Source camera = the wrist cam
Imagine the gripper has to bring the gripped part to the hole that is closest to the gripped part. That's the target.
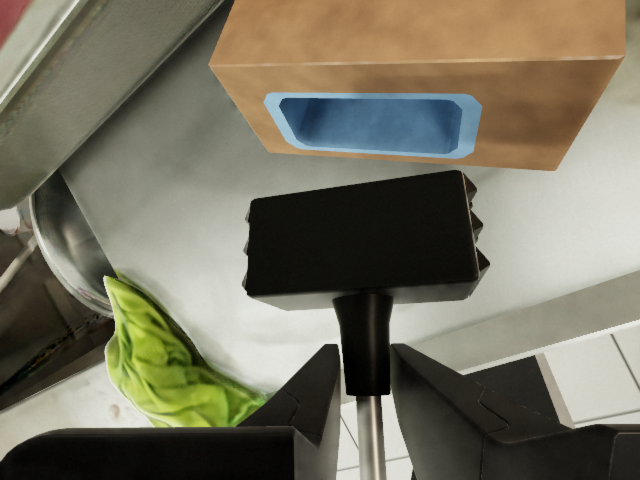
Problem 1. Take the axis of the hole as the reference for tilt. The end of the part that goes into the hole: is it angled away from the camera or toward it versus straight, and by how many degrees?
Away from the camera, 2°
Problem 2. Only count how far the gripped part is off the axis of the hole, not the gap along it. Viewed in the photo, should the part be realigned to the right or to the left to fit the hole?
Left
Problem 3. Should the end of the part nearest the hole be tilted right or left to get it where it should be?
right
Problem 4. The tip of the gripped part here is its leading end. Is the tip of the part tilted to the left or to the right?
The tip is tilted to the left.
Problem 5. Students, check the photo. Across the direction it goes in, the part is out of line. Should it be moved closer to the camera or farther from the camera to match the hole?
Farther
